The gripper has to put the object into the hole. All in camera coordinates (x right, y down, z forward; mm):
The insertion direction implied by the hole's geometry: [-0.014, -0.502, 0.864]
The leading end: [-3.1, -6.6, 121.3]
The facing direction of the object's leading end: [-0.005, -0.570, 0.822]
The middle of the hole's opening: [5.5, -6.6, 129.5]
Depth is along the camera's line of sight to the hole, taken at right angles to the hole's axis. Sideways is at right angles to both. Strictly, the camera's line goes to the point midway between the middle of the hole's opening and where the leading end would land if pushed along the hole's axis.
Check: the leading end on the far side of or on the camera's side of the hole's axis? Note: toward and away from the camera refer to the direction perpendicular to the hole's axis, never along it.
camera's side
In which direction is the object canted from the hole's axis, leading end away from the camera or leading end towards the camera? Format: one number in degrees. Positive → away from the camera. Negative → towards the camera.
-4.5
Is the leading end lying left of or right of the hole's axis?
left
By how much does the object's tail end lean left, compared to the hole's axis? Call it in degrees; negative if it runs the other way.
0.7
